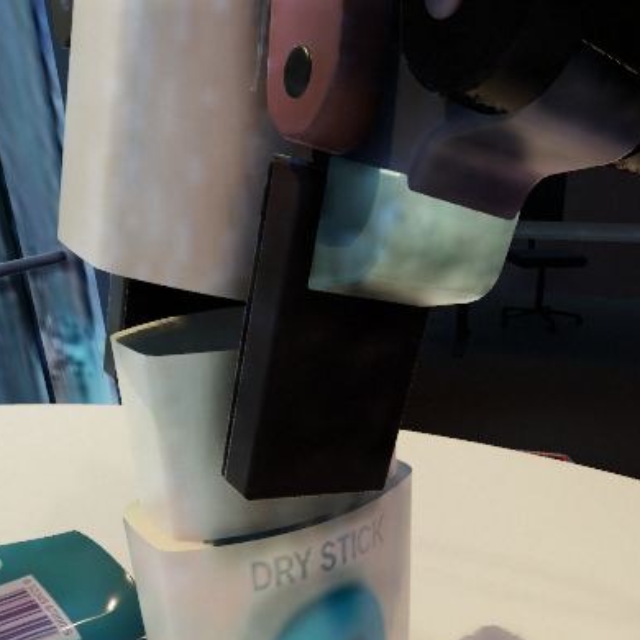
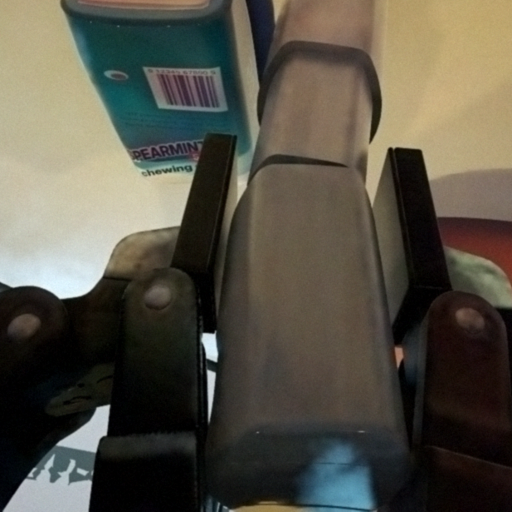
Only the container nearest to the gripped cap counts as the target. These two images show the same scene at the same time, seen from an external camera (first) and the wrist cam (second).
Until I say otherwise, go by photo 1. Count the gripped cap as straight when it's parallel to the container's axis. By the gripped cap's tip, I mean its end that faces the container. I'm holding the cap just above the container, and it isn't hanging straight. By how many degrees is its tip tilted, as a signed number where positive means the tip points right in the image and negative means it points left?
-15.6°
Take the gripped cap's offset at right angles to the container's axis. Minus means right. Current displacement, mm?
1 mm
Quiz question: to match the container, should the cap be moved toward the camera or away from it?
Away from it
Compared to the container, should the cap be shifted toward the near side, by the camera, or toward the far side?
Toward the far side, 1 mm.
